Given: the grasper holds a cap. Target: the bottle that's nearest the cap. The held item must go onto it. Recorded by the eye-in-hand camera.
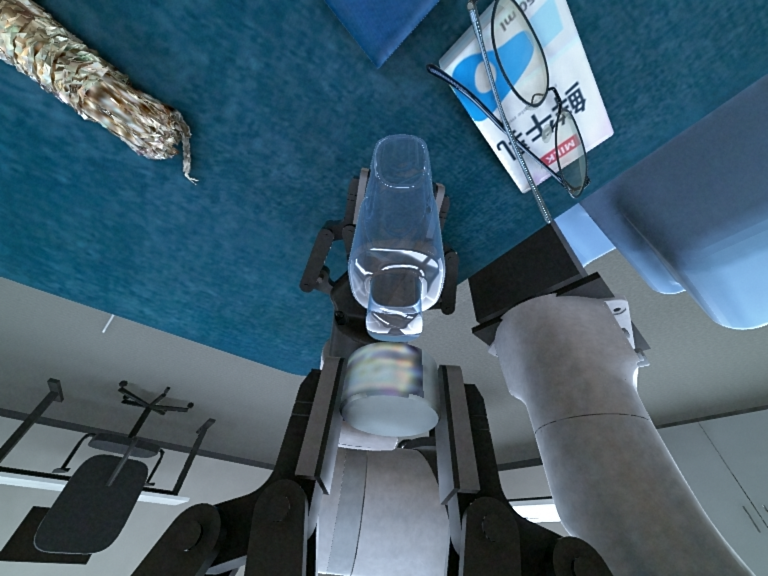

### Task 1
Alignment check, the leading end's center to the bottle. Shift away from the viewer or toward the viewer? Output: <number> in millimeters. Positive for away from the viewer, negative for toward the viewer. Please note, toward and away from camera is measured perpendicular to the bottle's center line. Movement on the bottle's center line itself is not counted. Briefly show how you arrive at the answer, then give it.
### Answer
Leading end at [392, 369], bottle at [394, 326]
Gap along the axis ≈ 24.3 mm
Pushed straight on, it lands at [394, 317]
Its miss has a component of 9.2 px toward the viewer
Scale that way ≈ 1.35 px/mm
Offset = 9.2 / 1.35 = 6.8 mm
Final answer: +6.8
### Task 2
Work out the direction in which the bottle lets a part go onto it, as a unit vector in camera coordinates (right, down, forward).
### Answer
[0.06, -0.73, 0.68]
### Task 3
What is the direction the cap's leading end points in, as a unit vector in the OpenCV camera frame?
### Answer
[0.06, -0.69, 0.72]
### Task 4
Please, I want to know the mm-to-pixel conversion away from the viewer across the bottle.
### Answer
1.3
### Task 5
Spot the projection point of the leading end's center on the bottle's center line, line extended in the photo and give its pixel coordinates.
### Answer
[391, 377]
